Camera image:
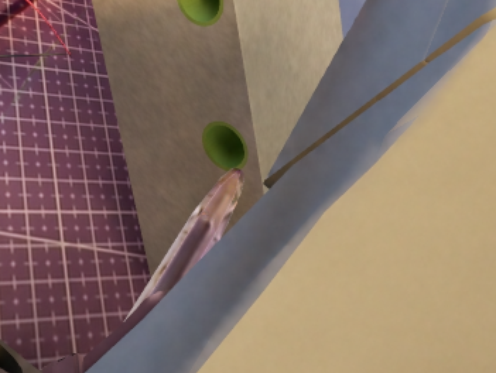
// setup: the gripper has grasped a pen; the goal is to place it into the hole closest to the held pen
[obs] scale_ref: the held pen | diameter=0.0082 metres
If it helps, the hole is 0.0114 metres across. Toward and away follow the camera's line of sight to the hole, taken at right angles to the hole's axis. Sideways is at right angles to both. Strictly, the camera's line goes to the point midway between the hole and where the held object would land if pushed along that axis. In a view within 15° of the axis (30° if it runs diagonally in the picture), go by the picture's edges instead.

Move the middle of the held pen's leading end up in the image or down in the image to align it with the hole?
Up

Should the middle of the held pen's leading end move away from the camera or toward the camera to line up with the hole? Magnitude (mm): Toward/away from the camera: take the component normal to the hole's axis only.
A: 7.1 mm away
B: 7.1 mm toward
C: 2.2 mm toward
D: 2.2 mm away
D

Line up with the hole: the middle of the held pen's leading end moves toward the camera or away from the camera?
Away

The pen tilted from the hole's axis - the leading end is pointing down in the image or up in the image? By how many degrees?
Up, 14.8°

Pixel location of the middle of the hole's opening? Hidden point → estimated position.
(224, 146)

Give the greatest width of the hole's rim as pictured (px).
47 px

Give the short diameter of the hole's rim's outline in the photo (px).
33 px

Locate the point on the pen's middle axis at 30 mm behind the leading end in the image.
(181, 267)

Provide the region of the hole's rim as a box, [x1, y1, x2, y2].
[205, 125, 244, 167]

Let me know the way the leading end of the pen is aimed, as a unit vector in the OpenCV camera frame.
[0.44, -0.56, 0.71]

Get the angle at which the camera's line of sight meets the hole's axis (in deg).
44.2°

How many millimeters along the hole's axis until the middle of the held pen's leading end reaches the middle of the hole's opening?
3.2 mm

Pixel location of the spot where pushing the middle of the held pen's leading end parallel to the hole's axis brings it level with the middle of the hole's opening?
(246, 164)

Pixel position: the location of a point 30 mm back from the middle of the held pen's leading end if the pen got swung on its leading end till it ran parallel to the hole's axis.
(162, 235)
